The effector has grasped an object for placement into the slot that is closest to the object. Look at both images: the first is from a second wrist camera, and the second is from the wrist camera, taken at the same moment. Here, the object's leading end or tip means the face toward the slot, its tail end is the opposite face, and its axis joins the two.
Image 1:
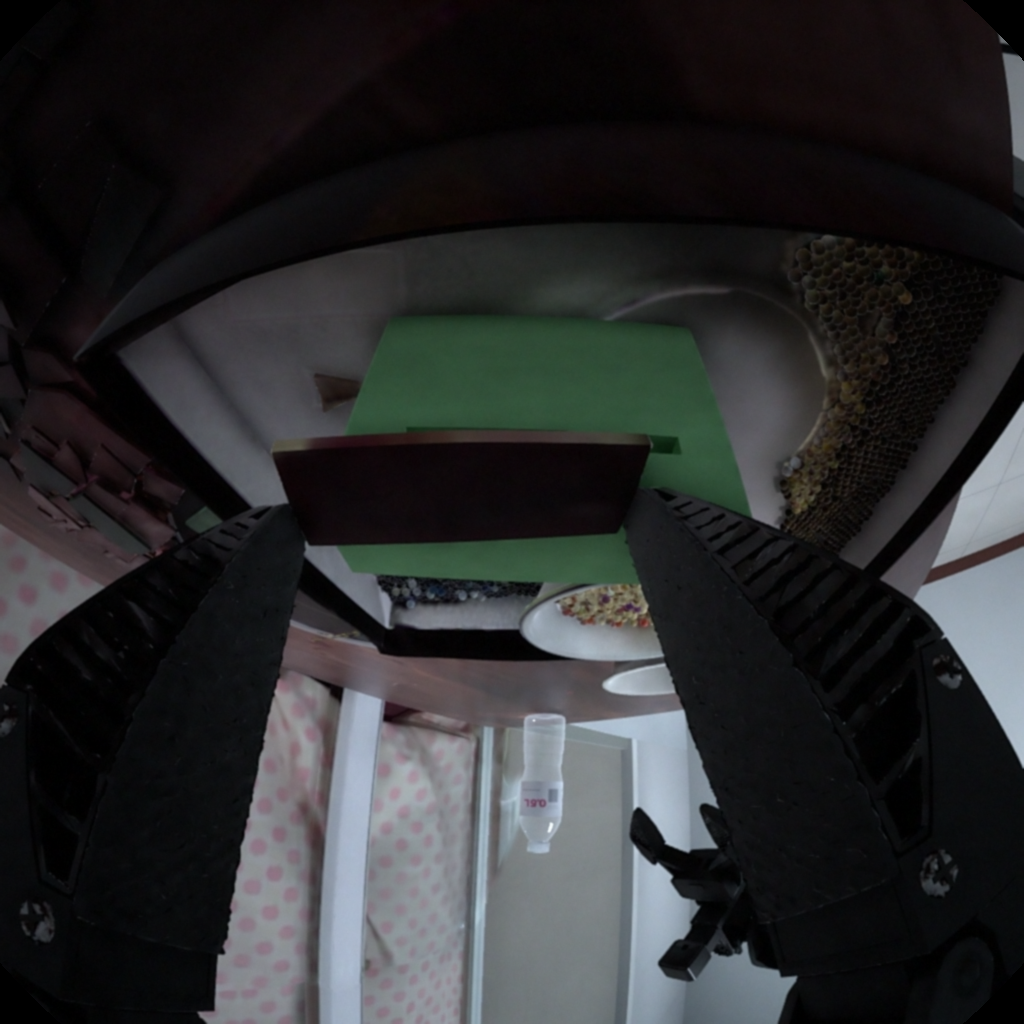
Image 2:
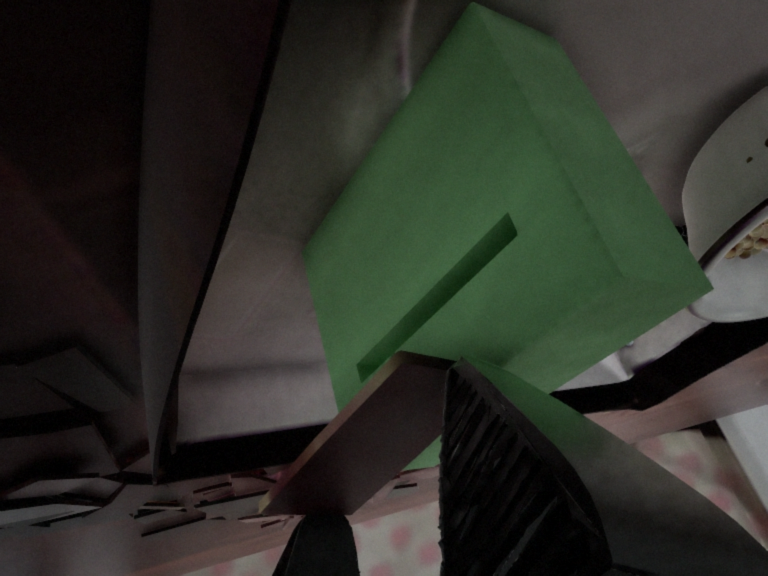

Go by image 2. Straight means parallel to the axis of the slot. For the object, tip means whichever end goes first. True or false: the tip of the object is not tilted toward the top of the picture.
True
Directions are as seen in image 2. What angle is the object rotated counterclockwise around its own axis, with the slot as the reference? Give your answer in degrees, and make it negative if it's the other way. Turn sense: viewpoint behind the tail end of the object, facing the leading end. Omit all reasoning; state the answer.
7
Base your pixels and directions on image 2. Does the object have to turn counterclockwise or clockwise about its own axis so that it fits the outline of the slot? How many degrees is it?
clockwise, 7°
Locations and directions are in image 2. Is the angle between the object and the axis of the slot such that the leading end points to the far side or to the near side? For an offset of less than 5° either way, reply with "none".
none
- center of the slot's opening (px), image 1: [543, 438]
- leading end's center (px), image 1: [462, 538]
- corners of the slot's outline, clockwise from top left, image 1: [405, 426], [678, 436], [682, 455], [400, 444]
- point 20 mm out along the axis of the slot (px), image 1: [547, 366]
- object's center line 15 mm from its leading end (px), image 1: [460, 480]
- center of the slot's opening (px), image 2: [423, 310]
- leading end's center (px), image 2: [416, 452]
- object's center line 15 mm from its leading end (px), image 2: [356, 447]
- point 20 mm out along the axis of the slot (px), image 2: [345, 305]
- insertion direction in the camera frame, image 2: [0.83, 0.07, 0.55]
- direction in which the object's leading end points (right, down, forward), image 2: [0.83, 0.21, 0.52]
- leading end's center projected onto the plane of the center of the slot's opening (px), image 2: [422, 452]
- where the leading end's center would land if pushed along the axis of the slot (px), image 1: [462, 543]
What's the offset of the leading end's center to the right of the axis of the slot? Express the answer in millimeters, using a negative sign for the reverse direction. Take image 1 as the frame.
-16.6
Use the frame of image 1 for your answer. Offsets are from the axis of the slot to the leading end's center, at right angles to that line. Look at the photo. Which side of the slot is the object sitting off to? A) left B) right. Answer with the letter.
A
